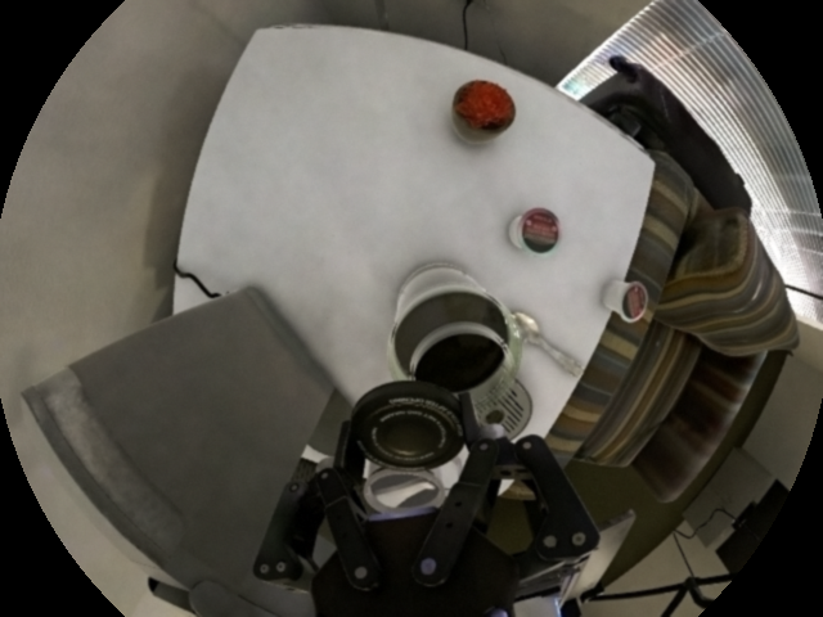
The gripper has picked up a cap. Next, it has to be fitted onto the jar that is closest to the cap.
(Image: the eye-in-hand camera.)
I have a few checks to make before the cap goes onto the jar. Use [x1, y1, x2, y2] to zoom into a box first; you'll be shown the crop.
[240, 210, 570, 540]
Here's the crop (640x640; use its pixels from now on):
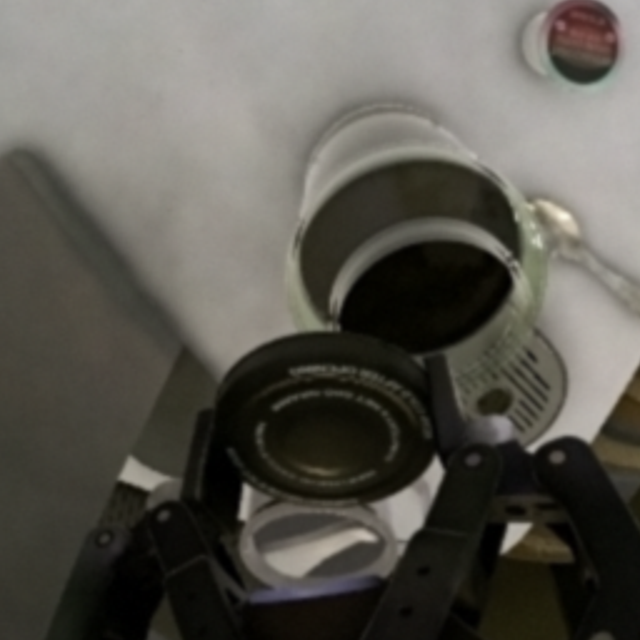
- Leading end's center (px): (328, 420)
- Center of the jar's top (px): (434, 331)
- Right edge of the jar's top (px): (536, 316)
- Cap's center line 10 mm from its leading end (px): (327, 444)
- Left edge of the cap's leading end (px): (218, 426)
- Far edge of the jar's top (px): (438, 414)
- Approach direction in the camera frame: [0.02, -0.26, 0.97]
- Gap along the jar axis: 5 mm
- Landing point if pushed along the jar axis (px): (328, 410)
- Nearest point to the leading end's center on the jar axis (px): (437, 340)
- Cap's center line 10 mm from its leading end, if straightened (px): (327, 441)

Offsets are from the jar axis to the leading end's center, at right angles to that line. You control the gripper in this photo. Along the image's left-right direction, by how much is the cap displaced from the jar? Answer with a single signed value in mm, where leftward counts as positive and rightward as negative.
+34 mm

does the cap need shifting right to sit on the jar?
yes

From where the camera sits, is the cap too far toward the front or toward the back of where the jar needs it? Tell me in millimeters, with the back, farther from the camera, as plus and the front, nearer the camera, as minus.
+24 mm

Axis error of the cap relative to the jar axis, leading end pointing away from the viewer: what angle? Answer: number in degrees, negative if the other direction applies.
-6

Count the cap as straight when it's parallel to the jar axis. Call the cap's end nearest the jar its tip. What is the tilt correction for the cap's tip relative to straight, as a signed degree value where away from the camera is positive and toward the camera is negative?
+6°
